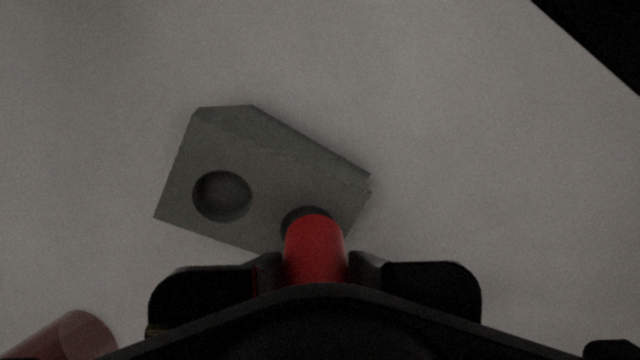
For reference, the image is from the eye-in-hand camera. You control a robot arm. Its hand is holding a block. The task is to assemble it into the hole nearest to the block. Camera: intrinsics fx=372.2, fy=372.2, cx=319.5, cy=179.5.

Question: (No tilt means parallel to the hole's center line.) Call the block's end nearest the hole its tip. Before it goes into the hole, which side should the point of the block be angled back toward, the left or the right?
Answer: It should be angled back toward the left.
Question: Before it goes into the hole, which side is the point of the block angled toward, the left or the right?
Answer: It's angled toward the right.
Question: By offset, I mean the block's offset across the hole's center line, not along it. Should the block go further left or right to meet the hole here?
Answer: left
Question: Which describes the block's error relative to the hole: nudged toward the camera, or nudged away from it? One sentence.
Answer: It's nudged toward the camera.
